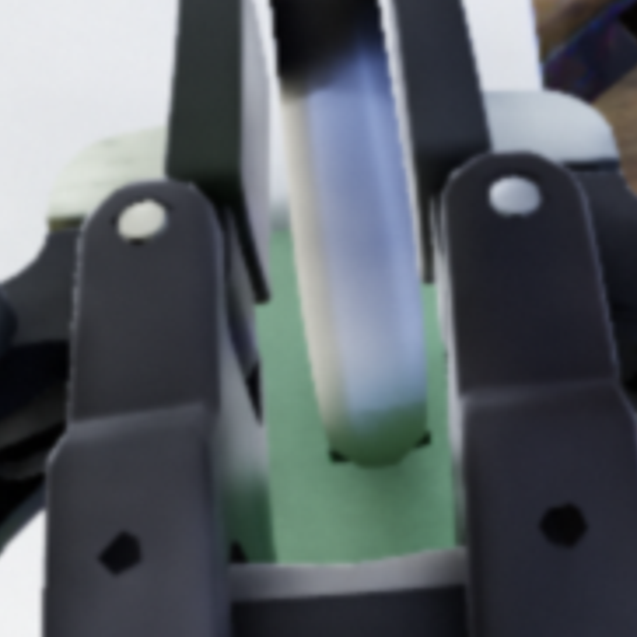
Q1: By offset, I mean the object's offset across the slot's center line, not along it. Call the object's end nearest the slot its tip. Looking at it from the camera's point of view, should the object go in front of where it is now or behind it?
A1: behind

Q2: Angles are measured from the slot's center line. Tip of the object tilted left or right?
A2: Left

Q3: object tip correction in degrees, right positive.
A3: 6

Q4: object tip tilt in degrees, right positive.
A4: -6
